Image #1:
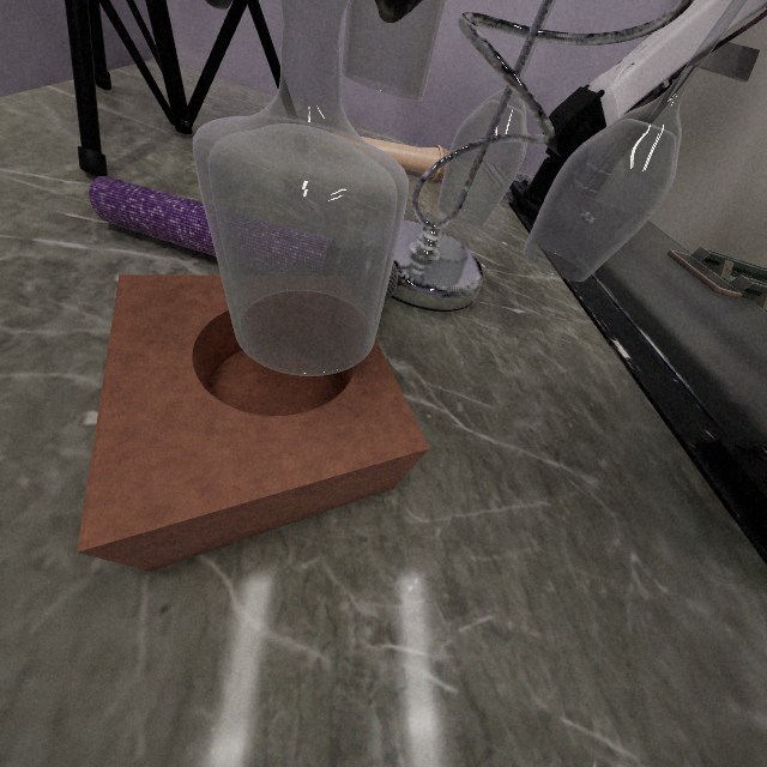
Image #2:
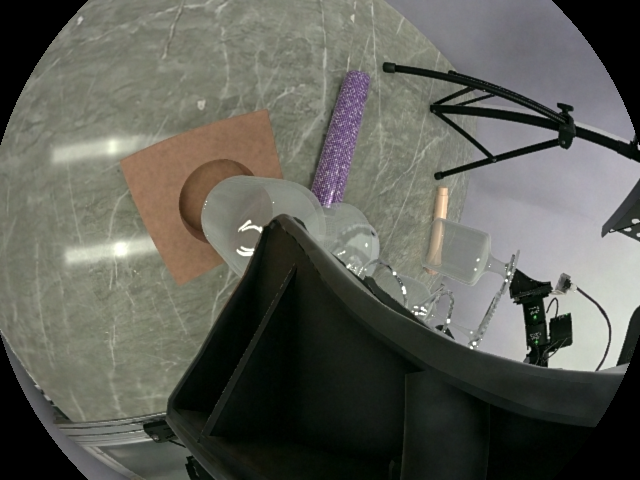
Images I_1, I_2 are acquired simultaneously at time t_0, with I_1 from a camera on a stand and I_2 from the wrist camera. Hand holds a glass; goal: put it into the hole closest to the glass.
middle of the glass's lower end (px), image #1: (309, 327)
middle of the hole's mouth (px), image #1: (280, 350)
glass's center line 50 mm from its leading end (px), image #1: (309, 221)
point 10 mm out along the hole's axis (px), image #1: (280, 335)
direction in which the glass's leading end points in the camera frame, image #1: [-0.20, 0.65, 0.74]
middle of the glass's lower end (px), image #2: (240, 216)
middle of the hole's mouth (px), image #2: (221, 203)
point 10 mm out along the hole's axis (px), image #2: (224, 205)
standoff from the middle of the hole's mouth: 3.6 mm
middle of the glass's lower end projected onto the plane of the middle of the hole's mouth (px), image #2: (238, 214)
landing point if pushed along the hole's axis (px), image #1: (308, 332)
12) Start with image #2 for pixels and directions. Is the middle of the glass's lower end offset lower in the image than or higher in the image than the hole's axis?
lower
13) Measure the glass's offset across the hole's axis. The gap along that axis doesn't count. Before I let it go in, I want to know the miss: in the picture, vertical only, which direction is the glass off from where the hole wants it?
Down
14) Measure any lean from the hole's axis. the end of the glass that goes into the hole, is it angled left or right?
left
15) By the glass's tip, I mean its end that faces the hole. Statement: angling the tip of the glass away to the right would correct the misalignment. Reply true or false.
true
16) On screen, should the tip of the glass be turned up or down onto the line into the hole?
up
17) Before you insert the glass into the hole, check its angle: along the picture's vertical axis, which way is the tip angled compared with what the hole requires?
Down
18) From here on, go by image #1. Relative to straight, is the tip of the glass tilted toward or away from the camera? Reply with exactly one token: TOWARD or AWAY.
TOWARD
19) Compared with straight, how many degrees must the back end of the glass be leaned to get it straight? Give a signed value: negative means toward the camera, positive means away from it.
-4°
